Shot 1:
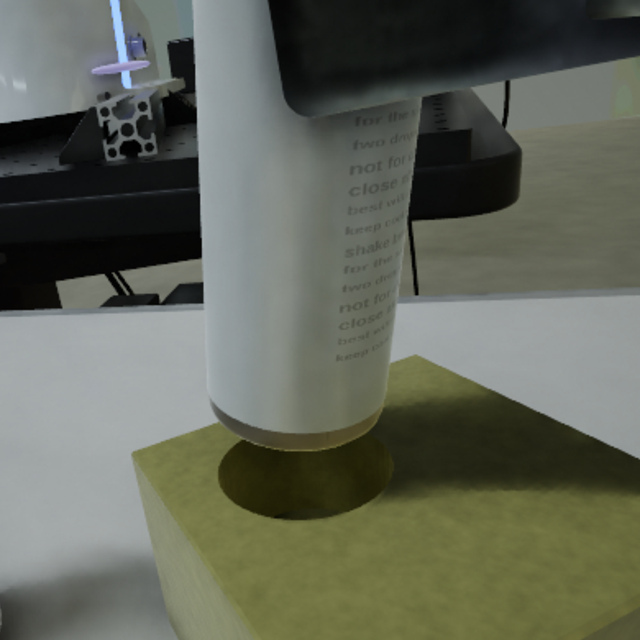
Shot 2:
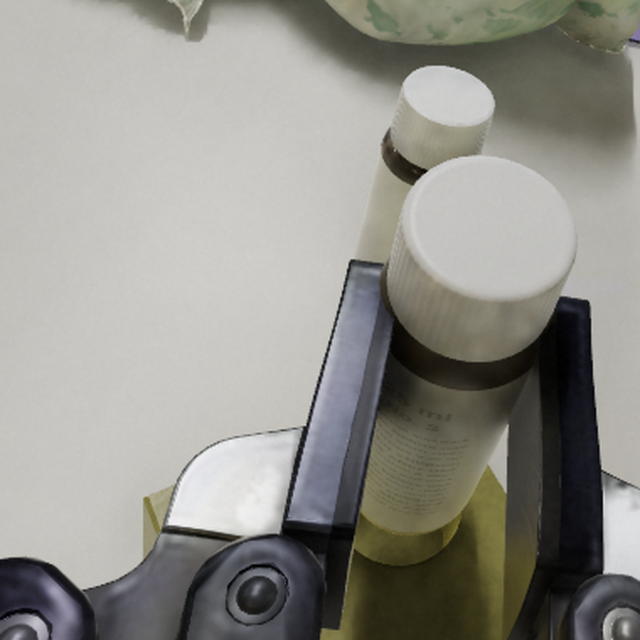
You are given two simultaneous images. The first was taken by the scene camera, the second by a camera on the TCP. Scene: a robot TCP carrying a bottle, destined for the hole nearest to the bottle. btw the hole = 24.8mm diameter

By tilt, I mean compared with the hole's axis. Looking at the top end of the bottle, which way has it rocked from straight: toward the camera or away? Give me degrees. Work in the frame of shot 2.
Toward the camera, 8°

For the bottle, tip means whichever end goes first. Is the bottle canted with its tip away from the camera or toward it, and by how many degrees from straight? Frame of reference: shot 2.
Tip away from the camera, 8°

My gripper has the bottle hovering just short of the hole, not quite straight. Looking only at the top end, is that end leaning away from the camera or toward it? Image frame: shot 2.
Toward the camera.
